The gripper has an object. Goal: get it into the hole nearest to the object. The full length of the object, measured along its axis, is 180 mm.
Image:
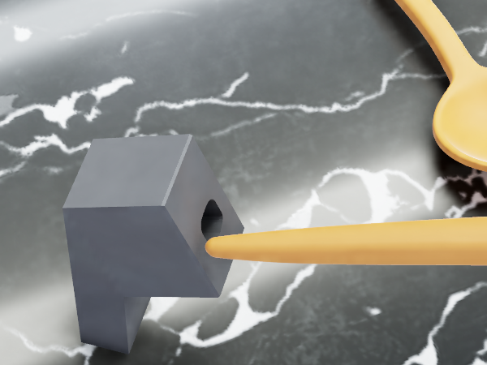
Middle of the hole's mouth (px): [212, 223]
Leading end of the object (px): [205, 247]
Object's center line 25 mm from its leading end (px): [319, 244]
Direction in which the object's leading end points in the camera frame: [-0.94, 0.01, 0.35]
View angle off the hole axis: 62°
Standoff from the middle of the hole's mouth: 2.1 mm
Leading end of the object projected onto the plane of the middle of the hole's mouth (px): [196, 247]
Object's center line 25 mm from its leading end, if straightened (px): [313, 246]
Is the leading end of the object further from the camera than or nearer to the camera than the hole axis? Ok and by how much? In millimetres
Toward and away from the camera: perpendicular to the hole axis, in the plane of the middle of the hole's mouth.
Nearer, 7.1 mm
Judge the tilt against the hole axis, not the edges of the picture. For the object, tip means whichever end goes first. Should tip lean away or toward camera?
away
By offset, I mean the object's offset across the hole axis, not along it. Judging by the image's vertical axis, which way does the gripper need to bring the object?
Up
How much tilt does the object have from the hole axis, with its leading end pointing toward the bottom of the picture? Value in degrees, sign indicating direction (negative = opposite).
1
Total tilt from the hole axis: 9°
